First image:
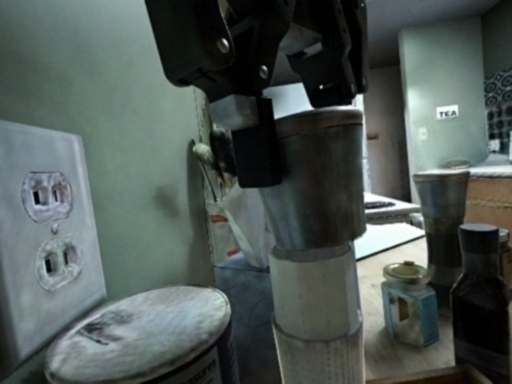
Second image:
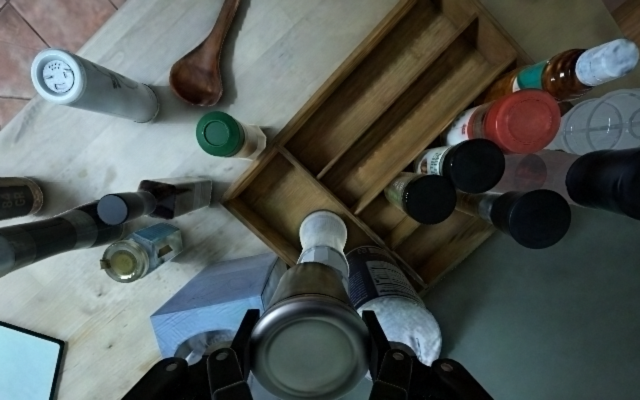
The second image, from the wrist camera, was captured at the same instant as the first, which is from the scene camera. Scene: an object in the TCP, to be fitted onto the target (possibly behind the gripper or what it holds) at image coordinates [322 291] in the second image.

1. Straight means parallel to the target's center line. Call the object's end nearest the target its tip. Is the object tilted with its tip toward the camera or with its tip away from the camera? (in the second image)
It's tilted 4.4° with its tip toward the camera.
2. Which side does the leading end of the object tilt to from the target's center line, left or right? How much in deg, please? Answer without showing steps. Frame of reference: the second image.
3.2° left
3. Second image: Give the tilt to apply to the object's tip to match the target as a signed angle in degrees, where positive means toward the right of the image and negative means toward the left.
+3.2°
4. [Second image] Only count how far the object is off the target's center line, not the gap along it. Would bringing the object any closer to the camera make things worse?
Yes
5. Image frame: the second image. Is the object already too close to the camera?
Yes
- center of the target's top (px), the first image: (308, 247)
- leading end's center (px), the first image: (319, 235)
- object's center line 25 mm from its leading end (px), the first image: (310, 190)
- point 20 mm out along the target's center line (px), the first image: (304, 210)
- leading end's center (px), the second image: (310, 291)
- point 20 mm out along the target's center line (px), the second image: (321, 305)
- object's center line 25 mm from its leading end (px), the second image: (310, 313)
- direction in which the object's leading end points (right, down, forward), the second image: [-0.03, -0.22, 0.98]
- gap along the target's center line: 4.6 mm
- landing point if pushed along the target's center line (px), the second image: (311, 288)
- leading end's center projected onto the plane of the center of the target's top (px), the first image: (320, 244)
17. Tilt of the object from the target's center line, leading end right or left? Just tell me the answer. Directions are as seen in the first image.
right
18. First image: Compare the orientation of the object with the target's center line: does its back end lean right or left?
left
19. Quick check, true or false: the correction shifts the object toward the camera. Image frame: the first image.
True
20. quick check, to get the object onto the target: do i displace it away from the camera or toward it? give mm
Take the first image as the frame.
toward the camera, 5.7 mm
